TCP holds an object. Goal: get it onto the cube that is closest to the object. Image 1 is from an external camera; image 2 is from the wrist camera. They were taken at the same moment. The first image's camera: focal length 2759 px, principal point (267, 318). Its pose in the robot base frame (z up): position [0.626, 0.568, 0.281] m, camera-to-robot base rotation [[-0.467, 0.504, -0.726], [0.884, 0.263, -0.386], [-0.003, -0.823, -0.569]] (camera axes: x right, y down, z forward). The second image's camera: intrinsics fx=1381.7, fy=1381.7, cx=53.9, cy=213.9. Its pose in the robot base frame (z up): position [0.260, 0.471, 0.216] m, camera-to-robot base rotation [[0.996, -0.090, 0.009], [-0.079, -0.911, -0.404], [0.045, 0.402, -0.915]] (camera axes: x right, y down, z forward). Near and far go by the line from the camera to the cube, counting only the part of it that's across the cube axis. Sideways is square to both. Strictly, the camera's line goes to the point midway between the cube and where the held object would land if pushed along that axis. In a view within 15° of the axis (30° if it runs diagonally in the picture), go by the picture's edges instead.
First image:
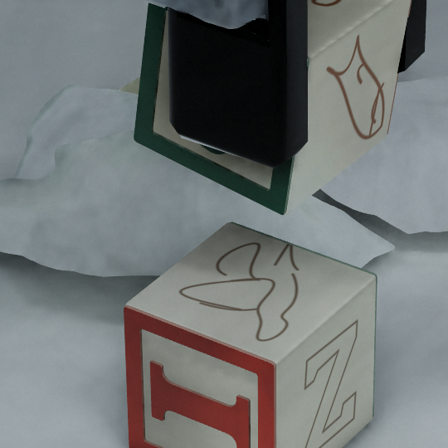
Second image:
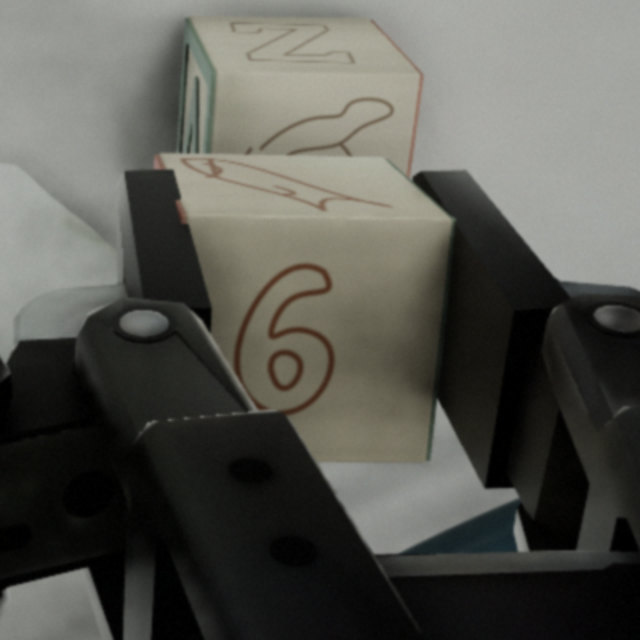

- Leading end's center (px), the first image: (261, 139)
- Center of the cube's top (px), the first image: (251, 288)
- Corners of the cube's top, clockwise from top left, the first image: (120, 304), (229, 218), (379, 273), (275, 364)
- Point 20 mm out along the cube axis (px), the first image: (250, 184)
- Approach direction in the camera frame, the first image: [0.00, 0.82, 0.57]
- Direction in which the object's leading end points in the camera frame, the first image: [-0.12, 0.78, 0.61]
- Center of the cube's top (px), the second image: (309, 169)
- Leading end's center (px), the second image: (263, 262)
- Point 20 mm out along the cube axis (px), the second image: (341, 225)
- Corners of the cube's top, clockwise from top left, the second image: (212, 70), (426, 73), (399, 262), (197, 261)
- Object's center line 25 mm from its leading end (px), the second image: (301, 328)
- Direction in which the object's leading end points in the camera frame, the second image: [-0.03, -0.27, 0.96]
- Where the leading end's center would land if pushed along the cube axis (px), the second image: (236, 199)
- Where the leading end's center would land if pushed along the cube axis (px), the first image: (262, 250)
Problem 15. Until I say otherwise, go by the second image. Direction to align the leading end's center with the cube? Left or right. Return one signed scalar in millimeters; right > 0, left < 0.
11
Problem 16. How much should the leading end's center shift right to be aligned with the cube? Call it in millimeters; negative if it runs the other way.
11
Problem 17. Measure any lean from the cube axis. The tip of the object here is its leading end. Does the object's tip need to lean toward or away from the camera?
It needs to lean toward the camera.
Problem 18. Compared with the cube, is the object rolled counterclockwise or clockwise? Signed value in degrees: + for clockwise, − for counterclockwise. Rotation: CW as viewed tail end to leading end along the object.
0
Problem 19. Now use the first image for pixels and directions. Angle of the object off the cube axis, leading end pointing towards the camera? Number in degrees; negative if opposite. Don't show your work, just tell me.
-4
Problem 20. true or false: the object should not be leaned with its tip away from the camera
true
